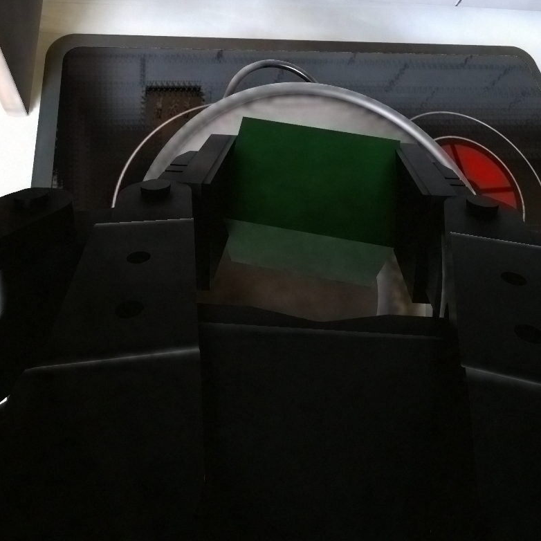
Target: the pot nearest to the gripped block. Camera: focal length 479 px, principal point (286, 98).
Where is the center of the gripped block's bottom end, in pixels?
(307, 228)

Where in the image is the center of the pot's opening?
(330, 246)

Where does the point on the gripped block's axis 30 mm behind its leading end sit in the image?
(311, 186)

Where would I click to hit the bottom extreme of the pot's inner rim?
(341, 485)

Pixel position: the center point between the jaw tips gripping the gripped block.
(311, 182)

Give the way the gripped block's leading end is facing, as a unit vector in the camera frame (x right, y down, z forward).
[0.00, 0.56, 0.83]

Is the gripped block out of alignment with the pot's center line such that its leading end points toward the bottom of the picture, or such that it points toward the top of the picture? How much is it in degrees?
Down, 2°

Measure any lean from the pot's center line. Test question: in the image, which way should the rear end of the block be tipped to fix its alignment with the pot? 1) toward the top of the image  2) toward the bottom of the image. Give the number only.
2

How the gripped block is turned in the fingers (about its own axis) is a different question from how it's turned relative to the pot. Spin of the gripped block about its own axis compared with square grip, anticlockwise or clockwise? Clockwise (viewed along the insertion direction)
Clockwise

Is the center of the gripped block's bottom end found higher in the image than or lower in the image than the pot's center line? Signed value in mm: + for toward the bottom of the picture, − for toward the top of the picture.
-2.1

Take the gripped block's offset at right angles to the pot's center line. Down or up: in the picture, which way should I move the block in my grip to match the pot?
down

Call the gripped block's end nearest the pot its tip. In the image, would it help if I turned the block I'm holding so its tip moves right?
No

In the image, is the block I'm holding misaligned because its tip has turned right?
Yes
